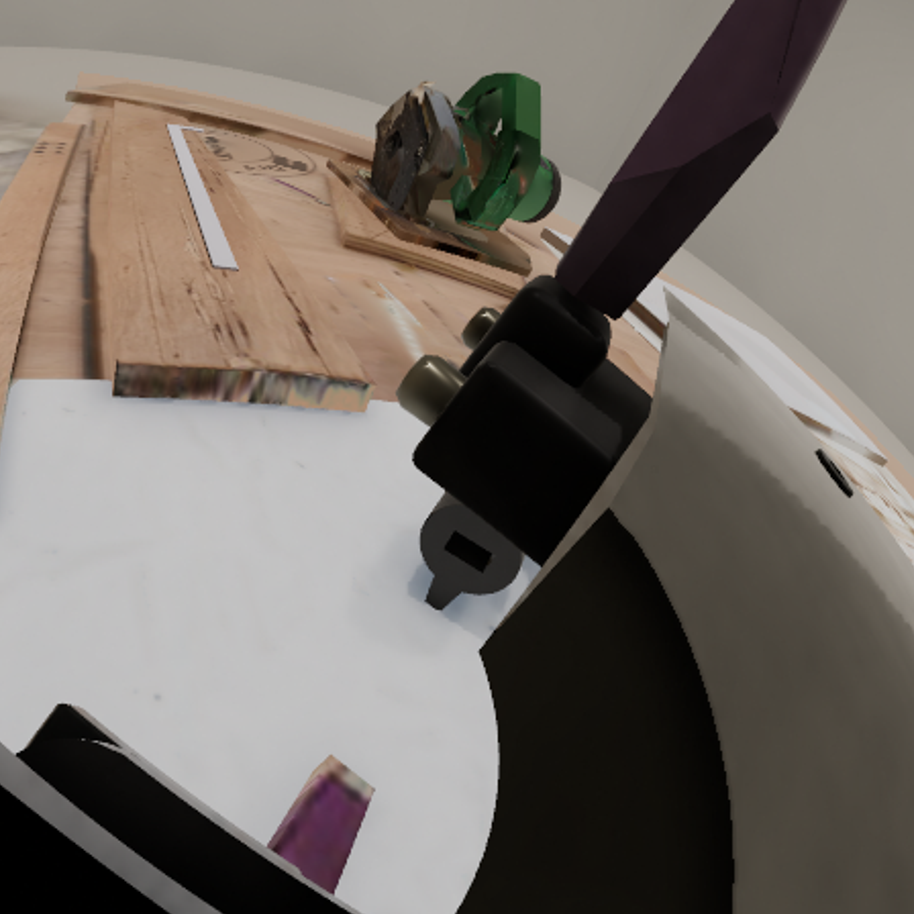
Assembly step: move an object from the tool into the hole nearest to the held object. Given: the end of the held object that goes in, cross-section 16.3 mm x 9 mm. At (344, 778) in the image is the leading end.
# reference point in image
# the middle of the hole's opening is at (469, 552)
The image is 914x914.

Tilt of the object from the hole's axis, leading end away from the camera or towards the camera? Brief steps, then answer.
If it were straight, the object would be seen about 61° from end-on
It's seen about 49° from end-on
Its tail end leans 61 - 49 = 12° towards the camera, so its leading end points away from the camera
Answer: Away
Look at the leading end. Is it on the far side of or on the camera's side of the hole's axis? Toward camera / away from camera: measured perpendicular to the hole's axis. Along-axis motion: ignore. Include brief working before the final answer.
Leading end at (344, 778), hole at (469, 552)
Gap along the axis ≈ 106.9 mm
Pushed straight in, it lands at (471, 545)
Its miss has a component of 6.8 px towards the camera
Scale that way ≈ 2.21 px/mm
Offset = 6.8 / 2.21 = 3.1 mm
Answer: Camera's side
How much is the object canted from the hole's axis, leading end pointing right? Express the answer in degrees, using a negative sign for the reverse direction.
-2
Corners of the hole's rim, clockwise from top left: (454, 530), (495, 555), (482, 573), (443, 548)
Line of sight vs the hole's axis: 37°
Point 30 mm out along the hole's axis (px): (443, 601)
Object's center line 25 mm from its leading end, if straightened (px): (296, 861)
